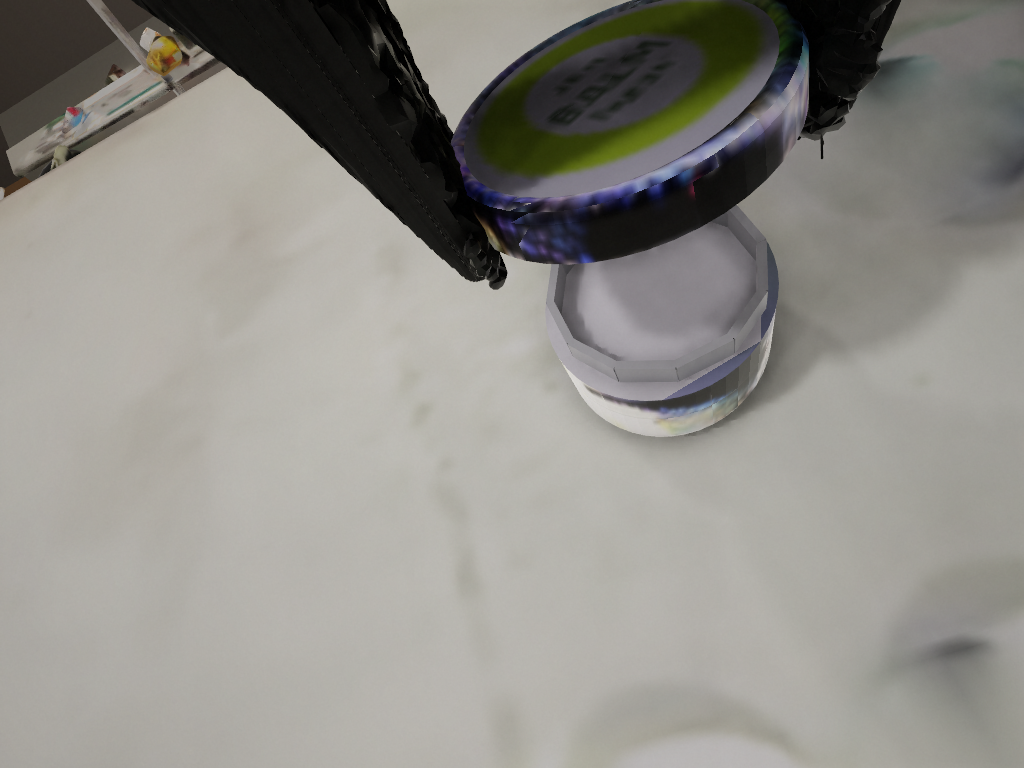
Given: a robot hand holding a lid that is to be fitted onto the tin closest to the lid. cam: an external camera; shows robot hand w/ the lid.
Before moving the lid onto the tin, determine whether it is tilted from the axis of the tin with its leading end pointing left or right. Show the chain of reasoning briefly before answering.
Leading end at (620, 139)
10 mm back along its center line: (600, 56)
If it were straight, that would be at (604, 65)
The difference has a component of 2.6 px left
At about 9.88 px/mm, that's 2.6 / 9.88 = 0.3 mm
Its tail end leans asin(0.3 / 10) = 2° that way, so its leading end points right
Answer: Right
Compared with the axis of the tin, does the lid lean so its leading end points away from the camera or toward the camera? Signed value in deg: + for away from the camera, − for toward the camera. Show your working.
If it were straight, the lid would be seen about 48° from end-on
It's seen about 59° from end-on
Its tail end leans 59 - 48 = 11° away from the camera, so its leading end points toward the camera
Answer: -11
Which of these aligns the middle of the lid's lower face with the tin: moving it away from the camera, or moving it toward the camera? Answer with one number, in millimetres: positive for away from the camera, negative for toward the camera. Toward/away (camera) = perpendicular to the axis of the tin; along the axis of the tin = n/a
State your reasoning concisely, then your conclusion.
Leading end at (620, 139), tin at (650, 272)
Gap along the axis ≈ 27.4 mm
Pushed straight on, it lands at (649, 271)
Its miss has a component of 1.3 px away from the camera
Scale that way ≈ 5.04 px/mm
Offset = 1.3 / 5.04 = 0.3 mm
Answer: -0.3
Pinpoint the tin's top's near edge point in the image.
(671, 368)
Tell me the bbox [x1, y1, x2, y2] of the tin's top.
[547, 187, 768, 369]
